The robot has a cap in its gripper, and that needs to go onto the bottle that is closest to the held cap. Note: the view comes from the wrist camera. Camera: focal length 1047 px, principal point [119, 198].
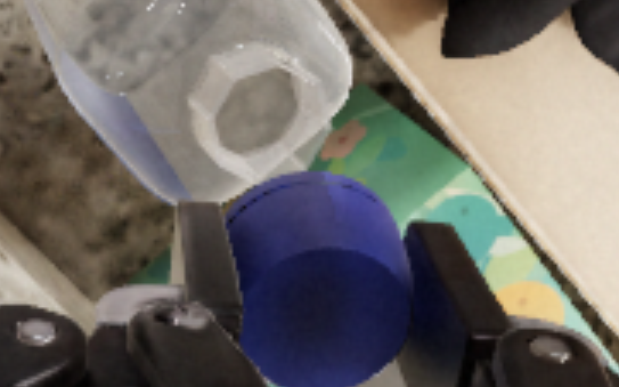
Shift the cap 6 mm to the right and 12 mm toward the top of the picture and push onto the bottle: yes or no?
No. Swing the cap's tail end 10 deg to the right and 5 deg toward the top of the picture, pivoting on its leading end. Then make that move, and slide it straight on.
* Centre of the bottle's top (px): [269, 123]
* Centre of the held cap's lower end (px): [303, 255]
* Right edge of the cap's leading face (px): [399, 257]
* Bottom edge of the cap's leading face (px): [297, 338]
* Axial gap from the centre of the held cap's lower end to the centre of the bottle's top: 39 mm
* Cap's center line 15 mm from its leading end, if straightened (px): [335, 292]
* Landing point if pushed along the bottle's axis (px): [240, 183]
